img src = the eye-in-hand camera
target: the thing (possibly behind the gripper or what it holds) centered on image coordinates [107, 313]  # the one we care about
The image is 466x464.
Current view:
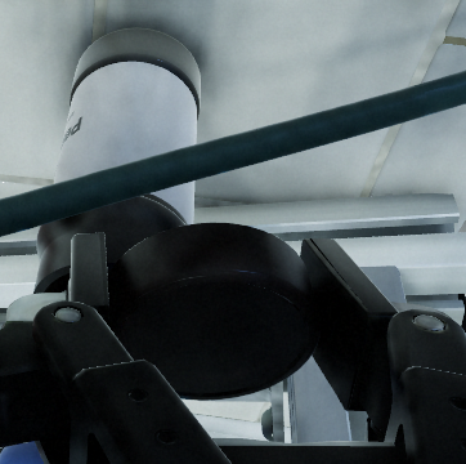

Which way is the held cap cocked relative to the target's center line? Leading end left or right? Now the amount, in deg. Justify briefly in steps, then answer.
Leading end at [204, 293]
10 mm back along its center line: [208, 329]
If it were straight, that would be at [204, 330]
The difference has a component of 4.8 px right
At about 4.76 px/mm, that's 4.8 / 4.76 = 1.0 mm
Its back end leans asin(1.0 / 10) = 6° that way, so its leading end points left
Answer: 6° left
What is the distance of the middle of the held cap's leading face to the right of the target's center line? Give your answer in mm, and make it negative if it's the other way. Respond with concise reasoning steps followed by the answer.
Leading end at [204, 293], target at [107, 313]
Gap along the axis ≈ 9.6 mm
Pushed straight on, it lands at [204, 261]
Its miss has a component of 93.2 px right
Scale that way ≈ 4.09 px/mm
Offset = 93.2 / 4.09 = 22.8 mm
Answer: 22.8
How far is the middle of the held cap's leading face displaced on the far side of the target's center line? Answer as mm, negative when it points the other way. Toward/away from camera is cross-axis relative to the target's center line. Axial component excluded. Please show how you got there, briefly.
Leading end at [204, 293], target at [107, 313]
Gap along the axis ≈ 9.6 mm
Pushed straight on, it lands at [204, 261]
Its miss has a component of 58.9 px to the near side
Scale that way ≈ 2.55 px/mm
Offset = 58.9 / 2.55 = 23.1 mm
Answer: -23.1
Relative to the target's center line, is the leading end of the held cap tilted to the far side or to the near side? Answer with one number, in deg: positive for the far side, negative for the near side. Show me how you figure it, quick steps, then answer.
Leading end at [204, 293]
10 mm back along its center line: [208, 329]
If it were straight, that would be at [204, 330]
The difference has a component of 1.1 px to the near side
At about 2.77 px/mm, that's 1.1 / 2.77 = 0.4 mm
Its back end leans asin(0.4 / 10) = 2° that way, so its leading end points to the far side
Answer: 2
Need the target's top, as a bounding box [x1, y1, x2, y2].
[32, 263, 185, 356]
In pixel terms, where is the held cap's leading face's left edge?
[103, 293]
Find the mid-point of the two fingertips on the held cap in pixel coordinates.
[197, 268]
